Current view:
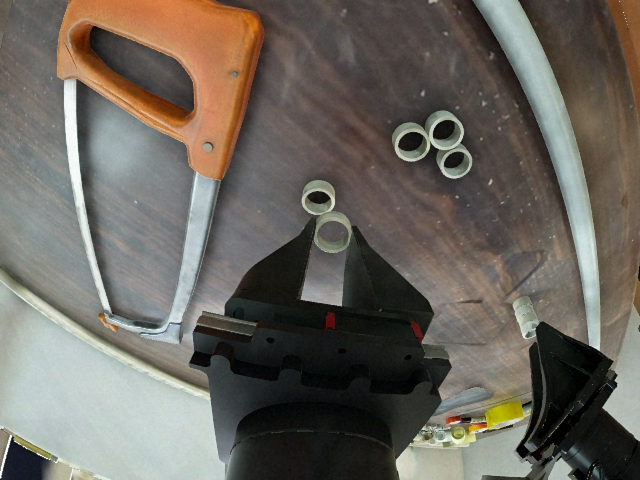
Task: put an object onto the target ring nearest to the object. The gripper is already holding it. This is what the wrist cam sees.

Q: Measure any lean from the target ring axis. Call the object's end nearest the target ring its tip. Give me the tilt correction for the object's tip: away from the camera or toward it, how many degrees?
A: Toward the camera, 18°

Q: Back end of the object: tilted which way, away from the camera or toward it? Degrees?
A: Toward the camera, 18°
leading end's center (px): (332, 228)
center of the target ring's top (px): (318, 202)
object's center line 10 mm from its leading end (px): (332, 235)
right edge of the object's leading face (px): (350, 229)
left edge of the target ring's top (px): (301, 201)
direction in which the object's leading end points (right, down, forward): [0.02, -0.41, 0.91]
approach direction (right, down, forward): [0.04, -0.68, 0.73]
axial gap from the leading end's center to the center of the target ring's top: 25.1 mm
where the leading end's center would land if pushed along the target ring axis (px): (332, 202)
